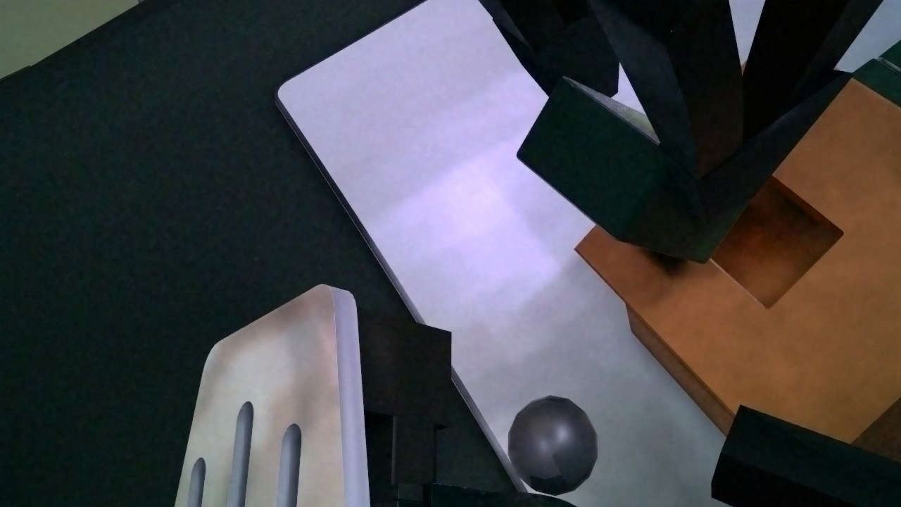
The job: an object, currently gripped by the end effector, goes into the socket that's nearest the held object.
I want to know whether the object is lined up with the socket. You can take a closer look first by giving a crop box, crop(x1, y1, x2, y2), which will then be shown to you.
crop(441, 20, 901, 480)
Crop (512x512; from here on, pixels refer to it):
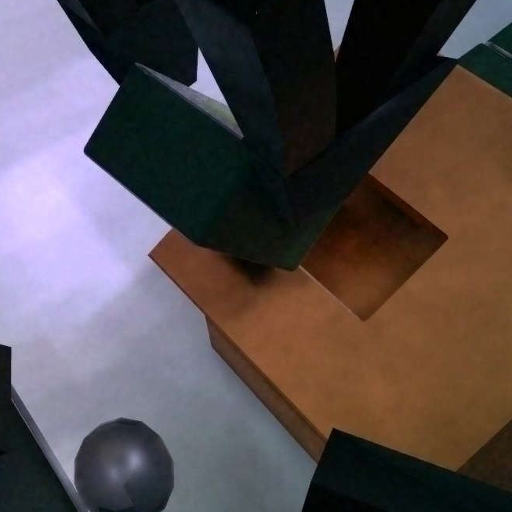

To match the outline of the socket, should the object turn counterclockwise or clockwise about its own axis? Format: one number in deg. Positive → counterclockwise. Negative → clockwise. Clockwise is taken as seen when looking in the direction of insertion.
-4

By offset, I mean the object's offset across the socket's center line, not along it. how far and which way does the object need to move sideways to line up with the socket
10.1 mm right

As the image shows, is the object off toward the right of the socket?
No

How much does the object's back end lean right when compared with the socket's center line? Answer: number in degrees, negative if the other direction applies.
-11

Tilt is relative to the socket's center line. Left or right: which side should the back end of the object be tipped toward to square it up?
Right

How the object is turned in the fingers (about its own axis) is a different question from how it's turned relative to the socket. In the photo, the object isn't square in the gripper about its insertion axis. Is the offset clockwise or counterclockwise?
Counterclockwise

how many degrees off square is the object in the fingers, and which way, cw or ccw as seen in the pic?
4° ccw

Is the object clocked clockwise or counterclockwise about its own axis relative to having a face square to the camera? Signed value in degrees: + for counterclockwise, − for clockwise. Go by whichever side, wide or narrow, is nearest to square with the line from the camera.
-12

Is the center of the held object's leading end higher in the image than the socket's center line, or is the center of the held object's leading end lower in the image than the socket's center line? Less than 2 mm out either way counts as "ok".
Higher

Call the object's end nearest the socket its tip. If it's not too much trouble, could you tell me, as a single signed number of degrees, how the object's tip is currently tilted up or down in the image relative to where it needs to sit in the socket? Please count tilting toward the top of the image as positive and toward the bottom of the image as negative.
+5°

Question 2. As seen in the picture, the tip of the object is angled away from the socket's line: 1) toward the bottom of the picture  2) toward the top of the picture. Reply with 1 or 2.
2
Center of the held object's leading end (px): (264, 189)
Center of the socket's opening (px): (336, 222)
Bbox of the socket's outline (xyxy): [236, 129, 451, 325]
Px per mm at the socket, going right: 4.7
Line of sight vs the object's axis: 35°
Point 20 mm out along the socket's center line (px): (302, 189)
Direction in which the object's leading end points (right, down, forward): [0.73, 0.17, 0.67]
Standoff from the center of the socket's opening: 0.0132 m
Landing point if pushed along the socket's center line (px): (288, 210)
